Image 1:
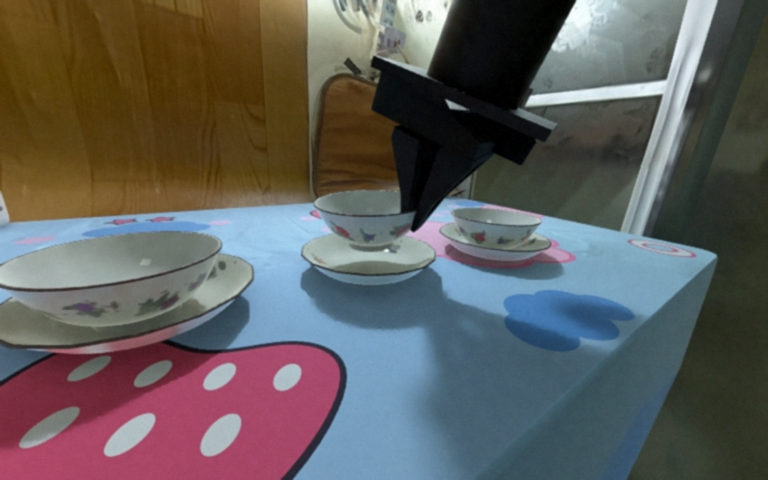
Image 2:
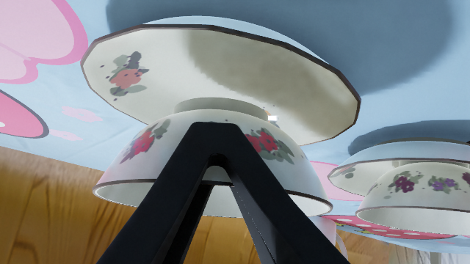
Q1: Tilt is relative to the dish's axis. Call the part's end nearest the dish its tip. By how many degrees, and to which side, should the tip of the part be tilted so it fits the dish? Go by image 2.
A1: 4.8° to the right

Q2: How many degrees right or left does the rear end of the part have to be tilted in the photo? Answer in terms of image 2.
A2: 4.8° left.

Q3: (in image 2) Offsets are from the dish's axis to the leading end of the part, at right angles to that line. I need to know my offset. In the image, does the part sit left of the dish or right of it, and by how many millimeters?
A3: Right of it, 1 mm

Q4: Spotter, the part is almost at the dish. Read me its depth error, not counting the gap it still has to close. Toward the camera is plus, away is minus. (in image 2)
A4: +2 mm

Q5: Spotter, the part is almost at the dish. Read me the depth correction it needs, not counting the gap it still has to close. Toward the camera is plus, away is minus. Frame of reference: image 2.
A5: -2 mm

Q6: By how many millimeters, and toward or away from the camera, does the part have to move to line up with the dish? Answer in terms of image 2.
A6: 2 mm away from the camera.
